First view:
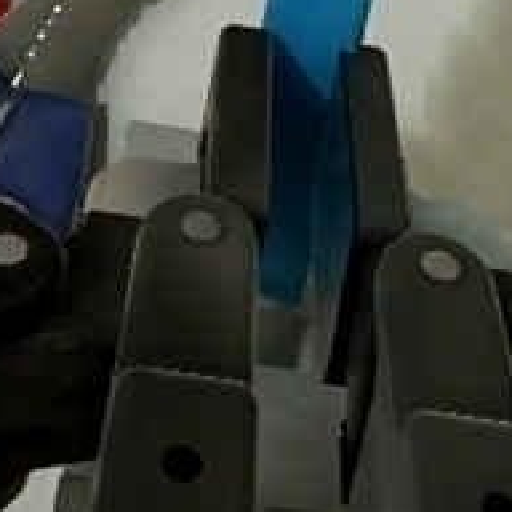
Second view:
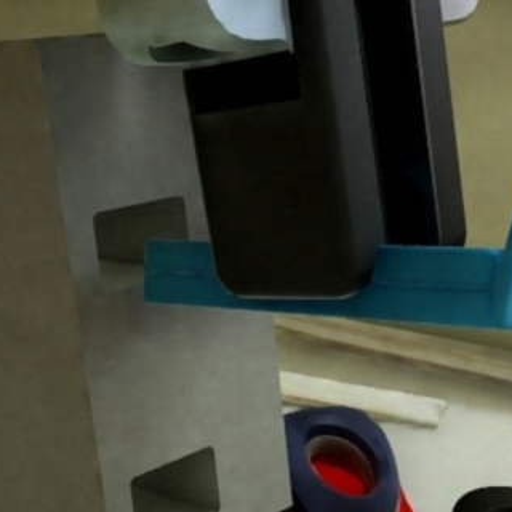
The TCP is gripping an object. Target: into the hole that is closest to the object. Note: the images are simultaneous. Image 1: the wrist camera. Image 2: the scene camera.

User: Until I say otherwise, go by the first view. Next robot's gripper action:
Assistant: Tilt the object's tail end 3 degrees farther from the camera, pivoting on its leading end. Twist it 14 degrees counterclockwise, as seen from its tail end. Shift the object 0.9 mm right and 3.5 mm closer to the camera. Then guide it straight in.
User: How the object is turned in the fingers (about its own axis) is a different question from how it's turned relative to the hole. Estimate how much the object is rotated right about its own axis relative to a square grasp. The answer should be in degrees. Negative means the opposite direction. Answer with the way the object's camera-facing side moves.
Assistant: -14
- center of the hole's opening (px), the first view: [255, 334]
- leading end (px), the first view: [261, 275]
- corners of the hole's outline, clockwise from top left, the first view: [202, 298], [309, 316], [312, 373], [198, 354]
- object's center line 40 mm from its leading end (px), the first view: [315, 23]
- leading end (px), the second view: [180, 272]
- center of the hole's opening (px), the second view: [144, 243]
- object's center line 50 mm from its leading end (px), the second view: [488, 283]
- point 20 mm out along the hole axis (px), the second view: [245, 253]
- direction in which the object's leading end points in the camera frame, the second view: [-0.76, -0.06, 0.64]
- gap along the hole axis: 6.4 mm
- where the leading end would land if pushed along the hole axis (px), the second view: [150, 268]
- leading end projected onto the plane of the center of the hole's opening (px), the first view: [253, 315]
